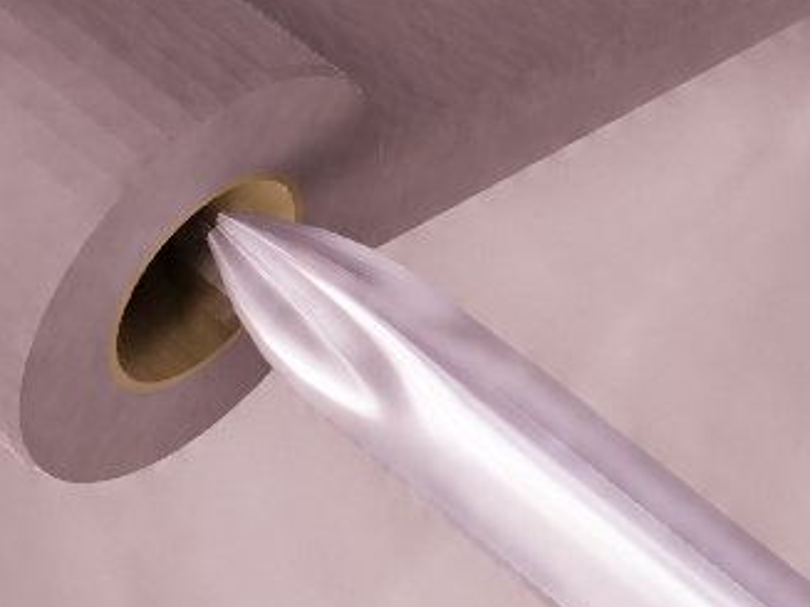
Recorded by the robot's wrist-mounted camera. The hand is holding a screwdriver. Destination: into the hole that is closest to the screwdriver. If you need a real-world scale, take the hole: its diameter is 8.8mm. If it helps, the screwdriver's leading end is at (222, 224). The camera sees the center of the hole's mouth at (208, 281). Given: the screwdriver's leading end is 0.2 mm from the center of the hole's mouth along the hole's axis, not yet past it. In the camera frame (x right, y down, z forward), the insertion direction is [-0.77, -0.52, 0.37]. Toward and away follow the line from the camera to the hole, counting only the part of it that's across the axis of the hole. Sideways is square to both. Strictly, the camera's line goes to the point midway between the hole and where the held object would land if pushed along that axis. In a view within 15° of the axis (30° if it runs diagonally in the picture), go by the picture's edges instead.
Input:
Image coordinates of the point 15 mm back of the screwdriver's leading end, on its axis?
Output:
(524, 469)

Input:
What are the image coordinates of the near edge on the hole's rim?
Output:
(161, 246)

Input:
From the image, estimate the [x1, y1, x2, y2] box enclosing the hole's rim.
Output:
[116, 181, 294, 382]

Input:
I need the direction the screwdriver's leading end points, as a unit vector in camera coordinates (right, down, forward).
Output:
[-0.76, -0.53, 0.37]

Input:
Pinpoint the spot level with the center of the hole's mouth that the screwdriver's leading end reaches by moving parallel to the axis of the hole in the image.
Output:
(219, 221)

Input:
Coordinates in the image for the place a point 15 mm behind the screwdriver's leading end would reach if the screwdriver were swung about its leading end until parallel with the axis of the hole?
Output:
(529, 462)

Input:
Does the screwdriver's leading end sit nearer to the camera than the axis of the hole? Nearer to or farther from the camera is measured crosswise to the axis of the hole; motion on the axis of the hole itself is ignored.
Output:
Yes

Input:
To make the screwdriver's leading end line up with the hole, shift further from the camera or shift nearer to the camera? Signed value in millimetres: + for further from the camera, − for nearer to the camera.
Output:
+2

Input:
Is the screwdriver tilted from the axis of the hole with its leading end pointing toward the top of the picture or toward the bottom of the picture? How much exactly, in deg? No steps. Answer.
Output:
Up, 1 degree

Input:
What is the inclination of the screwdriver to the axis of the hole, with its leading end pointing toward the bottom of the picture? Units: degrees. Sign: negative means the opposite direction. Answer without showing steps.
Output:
-1

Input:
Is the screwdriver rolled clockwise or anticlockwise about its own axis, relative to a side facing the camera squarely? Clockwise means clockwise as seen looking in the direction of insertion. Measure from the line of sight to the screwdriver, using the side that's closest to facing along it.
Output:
Anticlockwise
